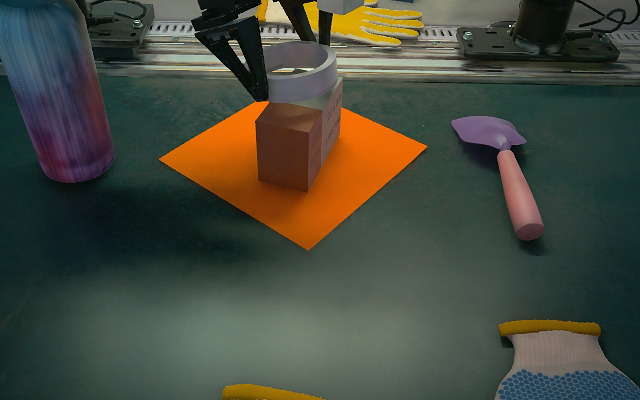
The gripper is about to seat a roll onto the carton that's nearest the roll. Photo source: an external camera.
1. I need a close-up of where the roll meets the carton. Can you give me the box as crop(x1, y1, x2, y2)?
crop(190, 0, 400, 210)
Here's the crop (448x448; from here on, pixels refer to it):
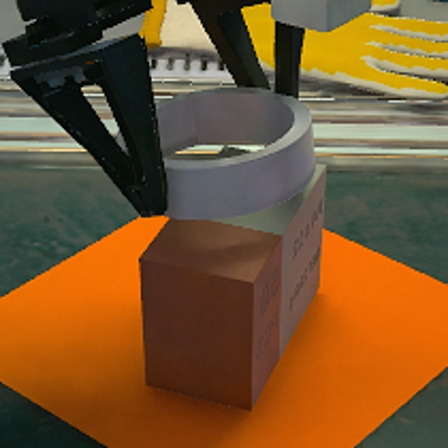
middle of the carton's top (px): [237, 208]
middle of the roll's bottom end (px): [220, 175]
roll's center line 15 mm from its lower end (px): [216, 144]
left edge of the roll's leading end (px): [124, 184]
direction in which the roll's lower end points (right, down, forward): [0.09, 0.80, 0.59]
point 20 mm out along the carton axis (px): [237, 169]
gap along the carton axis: 0.0089 m
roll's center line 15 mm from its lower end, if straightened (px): [220, 145]
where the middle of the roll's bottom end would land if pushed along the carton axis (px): [220, 192]

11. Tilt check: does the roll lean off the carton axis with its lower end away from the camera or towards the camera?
towards

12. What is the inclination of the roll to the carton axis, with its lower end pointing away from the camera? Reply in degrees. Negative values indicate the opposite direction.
-5

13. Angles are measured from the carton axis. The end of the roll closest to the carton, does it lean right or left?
It leans right.

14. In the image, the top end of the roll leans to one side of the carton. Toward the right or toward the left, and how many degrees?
Toward the left, 7°

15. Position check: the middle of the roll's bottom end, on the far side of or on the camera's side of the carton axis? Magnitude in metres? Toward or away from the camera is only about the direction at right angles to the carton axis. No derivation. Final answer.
0.0140 m to the far side

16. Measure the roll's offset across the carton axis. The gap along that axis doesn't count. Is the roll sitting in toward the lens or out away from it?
out
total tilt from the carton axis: 8 degrees
